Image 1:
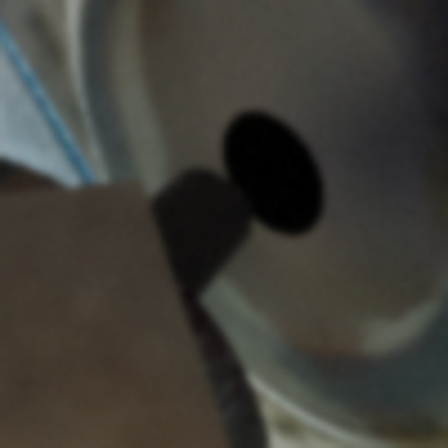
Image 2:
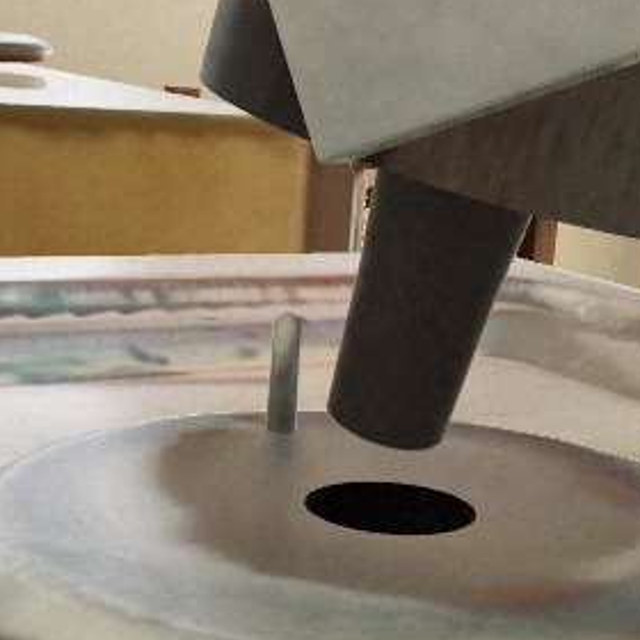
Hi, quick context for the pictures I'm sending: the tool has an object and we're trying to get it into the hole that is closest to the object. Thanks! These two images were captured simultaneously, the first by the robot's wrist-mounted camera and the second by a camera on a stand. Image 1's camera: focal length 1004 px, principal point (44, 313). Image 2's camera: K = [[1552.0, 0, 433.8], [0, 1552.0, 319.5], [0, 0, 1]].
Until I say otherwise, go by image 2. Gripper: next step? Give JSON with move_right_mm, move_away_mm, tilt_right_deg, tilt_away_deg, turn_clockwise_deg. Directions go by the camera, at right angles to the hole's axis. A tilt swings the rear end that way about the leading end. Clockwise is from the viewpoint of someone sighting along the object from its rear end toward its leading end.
{"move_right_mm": 1.8, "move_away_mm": 1.4, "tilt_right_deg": -12, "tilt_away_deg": 4, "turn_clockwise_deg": 0}
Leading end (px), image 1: (215, 204)
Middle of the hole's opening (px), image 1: (271, 174)
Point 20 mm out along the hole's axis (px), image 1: (177, 231)
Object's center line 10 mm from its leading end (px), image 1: (177, 243)
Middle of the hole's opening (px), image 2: (390, 507)
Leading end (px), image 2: (382, 427)
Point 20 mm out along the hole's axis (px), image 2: (404, 348)
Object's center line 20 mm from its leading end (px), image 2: (430, 273)
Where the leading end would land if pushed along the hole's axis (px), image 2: (375, 509)
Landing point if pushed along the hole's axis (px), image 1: (262, 176)

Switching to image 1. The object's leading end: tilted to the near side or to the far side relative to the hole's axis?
Far side

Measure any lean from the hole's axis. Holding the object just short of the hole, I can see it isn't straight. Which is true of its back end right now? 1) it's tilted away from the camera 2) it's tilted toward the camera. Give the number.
2
